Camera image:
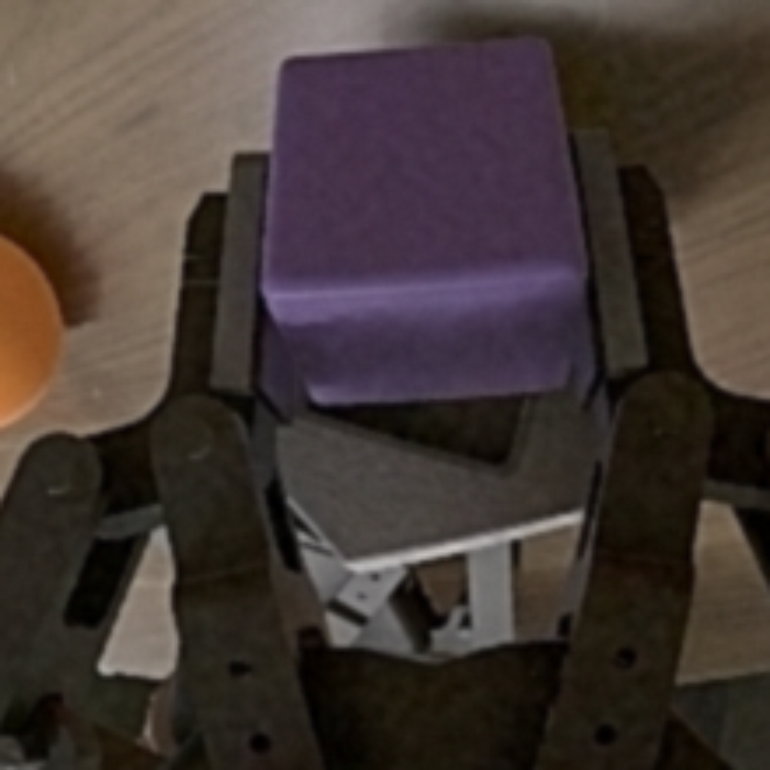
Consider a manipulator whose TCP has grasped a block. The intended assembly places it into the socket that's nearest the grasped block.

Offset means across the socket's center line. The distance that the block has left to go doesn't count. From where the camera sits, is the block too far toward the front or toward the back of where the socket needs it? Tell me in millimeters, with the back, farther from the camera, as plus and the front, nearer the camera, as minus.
+2.8 mm
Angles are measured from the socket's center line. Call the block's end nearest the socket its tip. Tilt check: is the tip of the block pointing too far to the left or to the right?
right
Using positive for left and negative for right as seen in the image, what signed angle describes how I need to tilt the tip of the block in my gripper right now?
2.0°
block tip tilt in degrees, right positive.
2.0
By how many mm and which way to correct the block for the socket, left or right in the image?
1.6 mm left
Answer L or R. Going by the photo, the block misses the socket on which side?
R
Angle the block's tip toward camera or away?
away
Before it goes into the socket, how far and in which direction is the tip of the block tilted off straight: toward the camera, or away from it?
7.4° toward the camera
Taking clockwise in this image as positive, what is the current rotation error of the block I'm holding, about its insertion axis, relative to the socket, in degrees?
-19.6°
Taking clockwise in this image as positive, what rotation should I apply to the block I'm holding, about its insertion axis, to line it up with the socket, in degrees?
+19.6°
